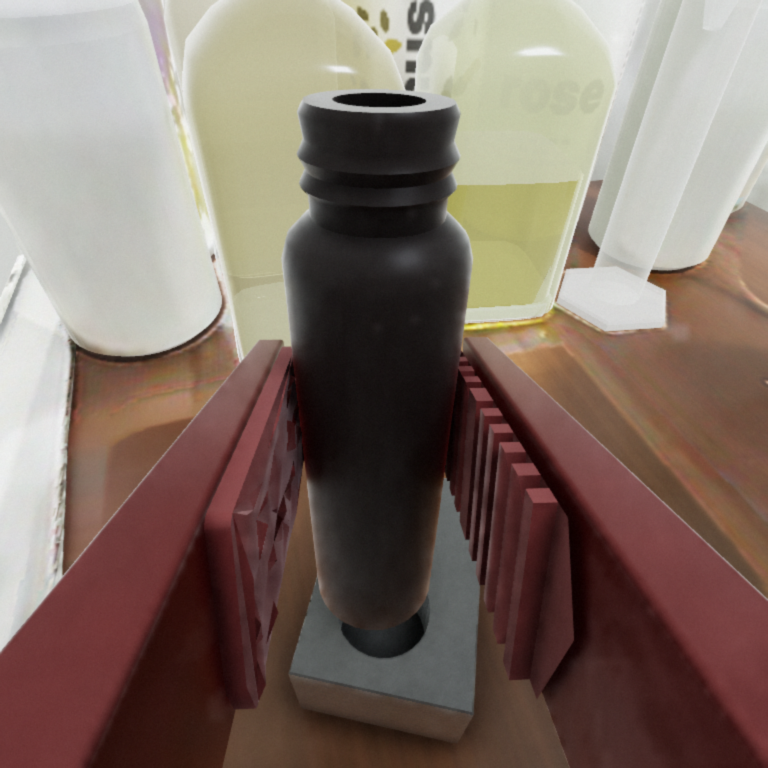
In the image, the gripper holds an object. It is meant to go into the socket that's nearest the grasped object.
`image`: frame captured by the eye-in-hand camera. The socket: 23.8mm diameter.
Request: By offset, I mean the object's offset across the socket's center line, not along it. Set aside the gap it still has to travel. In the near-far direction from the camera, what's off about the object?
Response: It's too near the camera.

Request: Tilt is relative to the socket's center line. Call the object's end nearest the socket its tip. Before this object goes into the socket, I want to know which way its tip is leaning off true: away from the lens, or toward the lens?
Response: Toward the lens

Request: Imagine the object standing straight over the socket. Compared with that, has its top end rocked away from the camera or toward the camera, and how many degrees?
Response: Away from the camera, 6.7 degrees.

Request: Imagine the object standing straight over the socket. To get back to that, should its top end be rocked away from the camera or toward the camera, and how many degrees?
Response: Toward the camera, 6.7 degrees.

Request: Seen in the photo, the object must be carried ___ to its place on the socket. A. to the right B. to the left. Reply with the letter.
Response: A

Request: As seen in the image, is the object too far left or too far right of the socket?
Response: Too far left

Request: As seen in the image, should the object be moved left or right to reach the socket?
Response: Right
